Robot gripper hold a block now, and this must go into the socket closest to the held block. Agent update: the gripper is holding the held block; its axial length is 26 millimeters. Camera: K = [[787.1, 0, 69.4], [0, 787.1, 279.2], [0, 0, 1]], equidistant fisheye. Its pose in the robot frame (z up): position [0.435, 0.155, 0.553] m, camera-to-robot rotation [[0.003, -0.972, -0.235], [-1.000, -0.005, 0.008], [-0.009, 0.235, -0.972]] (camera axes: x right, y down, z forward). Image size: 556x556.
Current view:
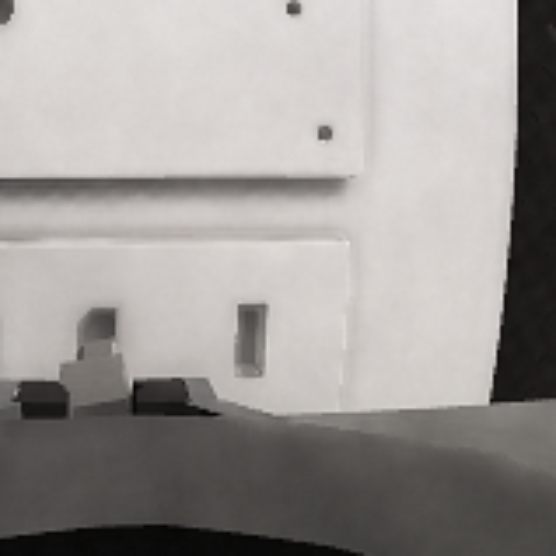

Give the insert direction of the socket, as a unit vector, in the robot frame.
[0.00, 0.00, -1.00]

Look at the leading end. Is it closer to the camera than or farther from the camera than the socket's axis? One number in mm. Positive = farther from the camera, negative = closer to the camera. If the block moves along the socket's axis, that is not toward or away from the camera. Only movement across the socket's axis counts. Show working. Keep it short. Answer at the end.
Leading end at (101, 374), socket at (98, 345)
Gap along the axis ≈ 24.8 mm
Pushed straight in, it lands at (98, 338)
Its miss has a component of 7.4 px closer to the camera
Scale that way ≈ 3.94 px/mm
Offset = 7.4 / 3.94 = 1.9 mm
=> -1.9

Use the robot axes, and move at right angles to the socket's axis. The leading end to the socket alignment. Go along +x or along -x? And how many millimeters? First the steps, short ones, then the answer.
Move right ≈ -0.2 mm, along [0.09, -1.00, 0.00]
Move farther from the camera ≈ 1.9 mm, along [-1.00, -0.09, 0.00]
x: -0.2 × 0.09 + 1.9 × -1.0 = -1.9 mm
=> -x, 1.9 mm

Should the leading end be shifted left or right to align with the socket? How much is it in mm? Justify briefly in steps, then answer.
Leading end at (101, 374), socket at (98, 345)
Gap along the axis ≈ 24.8 mm
Pushed straight in, it lands at (98, 338)
Its miss has a component of 0.9 px right
Scale that way ≈ 4.15 px/mm
Offset = 0.9 / 4.15 = 0.2 mm
=> left, 0.2 mm

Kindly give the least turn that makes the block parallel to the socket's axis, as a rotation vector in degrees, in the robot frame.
[1, 12, 0]

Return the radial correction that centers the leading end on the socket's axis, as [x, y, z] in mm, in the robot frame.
[-1.9, 0.0, 0.0]

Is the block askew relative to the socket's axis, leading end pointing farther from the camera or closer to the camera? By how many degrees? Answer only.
closer, 12°

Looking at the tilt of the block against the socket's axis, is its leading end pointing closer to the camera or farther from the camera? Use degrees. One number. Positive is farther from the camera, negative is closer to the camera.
-12

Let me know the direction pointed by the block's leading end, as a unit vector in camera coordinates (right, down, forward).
[0.02, -0.44, 0.90]

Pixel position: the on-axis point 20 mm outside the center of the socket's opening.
(100, 374)

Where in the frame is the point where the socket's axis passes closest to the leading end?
(101, 382)
